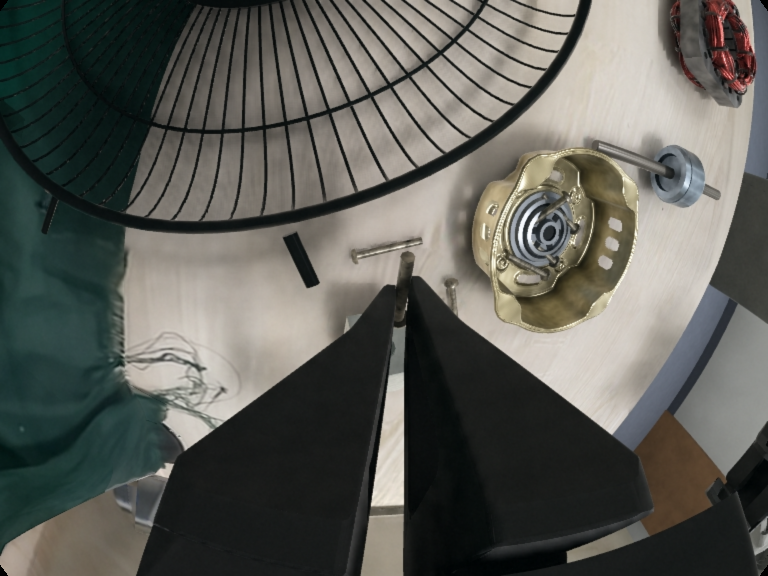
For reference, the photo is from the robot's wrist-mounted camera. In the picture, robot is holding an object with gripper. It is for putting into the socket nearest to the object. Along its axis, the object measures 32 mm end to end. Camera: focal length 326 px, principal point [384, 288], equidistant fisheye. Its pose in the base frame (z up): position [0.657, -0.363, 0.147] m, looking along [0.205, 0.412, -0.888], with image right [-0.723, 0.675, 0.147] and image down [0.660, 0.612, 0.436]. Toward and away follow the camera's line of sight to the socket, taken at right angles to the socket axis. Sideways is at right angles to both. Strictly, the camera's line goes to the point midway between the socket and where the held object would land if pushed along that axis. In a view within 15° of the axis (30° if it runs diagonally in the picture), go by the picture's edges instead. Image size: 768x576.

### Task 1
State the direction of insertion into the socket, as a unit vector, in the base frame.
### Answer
[0.64, 0.54, -0.54]
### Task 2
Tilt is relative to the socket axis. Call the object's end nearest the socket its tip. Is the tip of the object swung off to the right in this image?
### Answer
Yes.
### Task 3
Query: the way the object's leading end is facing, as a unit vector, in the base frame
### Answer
[0.58, 0.65, -0.49]
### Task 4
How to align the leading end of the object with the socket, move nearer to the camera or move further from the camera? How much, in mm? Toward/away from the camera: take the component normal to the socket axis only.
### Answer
Further, 3.1 mm
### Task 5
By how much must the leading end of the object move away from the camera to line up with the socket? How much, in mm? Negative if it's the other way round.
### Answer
3.1
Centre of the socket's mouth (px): [382, 347]
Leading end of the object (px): [397, 320]
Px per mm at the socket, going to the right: 2.4
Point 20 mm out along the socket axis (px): [392, 327]
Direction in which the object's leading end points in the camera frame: [-0.05, 0.57, 0.82]
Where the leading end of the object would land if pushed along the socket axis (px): [380, 354]
